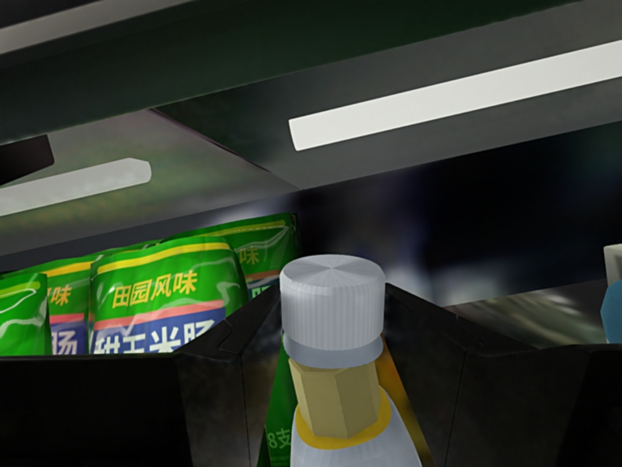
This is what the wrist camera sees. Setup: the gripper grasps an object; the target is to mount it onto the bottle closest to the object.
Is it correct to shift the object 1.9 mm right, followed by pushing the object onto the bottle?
No. That move goes the wrong way. Tilt the object's back end 10.8° left and 7.1° away from the camera, pivoting on its lower end. Move the object 1.9 mm left. Then push it straight on.

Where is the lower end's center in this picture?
(331,335)

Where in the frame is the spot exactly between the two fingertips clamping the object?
(325,296)

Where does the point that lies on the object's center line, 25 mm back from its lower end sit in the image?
(331,271)

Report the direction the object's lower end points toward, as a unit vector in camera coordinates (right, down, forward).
[0.01, 0.98, 0.21]

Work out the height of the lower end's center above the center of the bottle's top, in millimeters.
5.6 mm

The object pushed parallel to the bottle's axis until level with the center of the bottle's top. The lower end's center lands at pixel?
(334,349)

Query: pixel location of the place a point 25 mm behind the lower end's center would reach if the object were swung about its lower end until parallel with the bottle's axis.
(318,271)

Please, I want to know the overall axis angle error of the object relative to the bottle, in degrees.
12.9°
